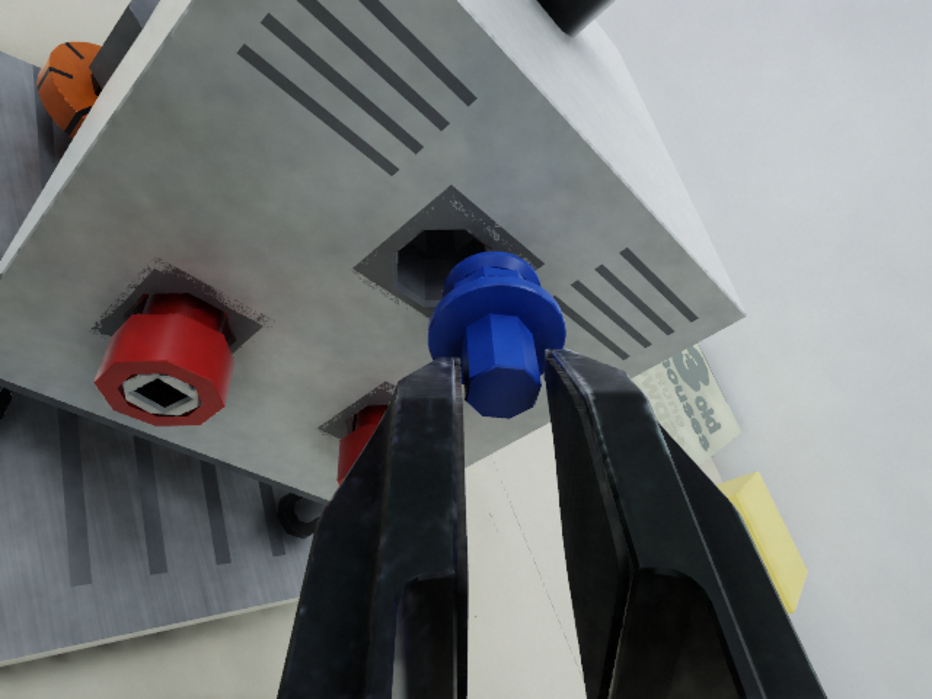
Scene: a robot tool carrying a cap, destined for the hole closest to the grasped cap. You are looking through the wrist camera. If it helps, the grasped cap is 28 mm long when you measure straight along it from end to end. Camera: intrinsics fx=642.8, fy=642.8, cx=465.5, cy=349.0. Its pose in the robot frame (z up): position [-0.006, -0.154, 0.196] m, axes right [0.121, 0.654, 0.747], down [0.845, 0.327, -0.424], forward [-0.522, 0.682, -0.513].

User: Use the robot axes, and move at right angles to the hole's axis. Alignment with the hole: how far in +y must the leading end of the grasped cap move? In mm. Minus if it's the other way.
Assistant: -2.4
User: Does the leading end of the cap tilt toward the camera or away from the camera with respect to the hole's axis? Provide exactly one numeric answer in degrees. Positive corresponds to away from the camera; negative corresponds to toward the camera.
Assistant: 9
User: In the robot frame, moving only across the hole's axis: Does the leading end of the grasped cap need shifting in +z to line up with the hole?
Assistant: no
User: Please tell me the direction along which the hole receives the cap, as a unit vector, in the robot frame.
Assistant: [-0.99, 0.15, -0.06]
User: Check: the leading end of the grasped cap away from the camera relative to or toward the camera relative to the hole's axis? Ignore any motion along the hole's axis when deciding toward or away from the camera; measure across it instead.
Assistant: toward
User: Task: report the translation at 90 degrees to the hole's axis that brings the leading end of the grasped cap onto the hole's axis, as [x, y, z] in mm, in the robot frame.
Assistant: [0.2, -2.4, -9.0]
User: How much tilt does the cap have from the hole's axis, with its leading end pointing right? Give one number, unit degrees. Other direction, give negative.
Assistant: 1
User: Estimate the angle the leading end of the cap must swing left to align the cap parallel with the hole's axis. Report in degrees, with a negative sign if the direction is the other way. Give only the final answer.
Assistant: 1
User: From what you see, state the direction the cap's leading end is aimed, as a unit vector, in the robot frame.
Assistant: [-0.95, 0.28, -0.14]
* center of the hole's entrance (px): [444, 268]
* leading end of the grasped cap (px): [490, 287]
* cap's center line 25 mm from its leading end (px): [501, 380]
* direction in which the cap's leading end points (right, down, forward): [-0.04, -0.65, 0.76]
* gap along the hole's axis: 10.4 mm
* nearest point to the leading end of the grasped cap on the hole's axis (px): [446, 306]
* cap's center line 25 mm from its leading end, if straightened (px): [505, 397]
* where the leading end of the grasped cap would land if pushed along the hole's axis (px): [485, 250]
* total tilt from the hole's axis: 9 degrees
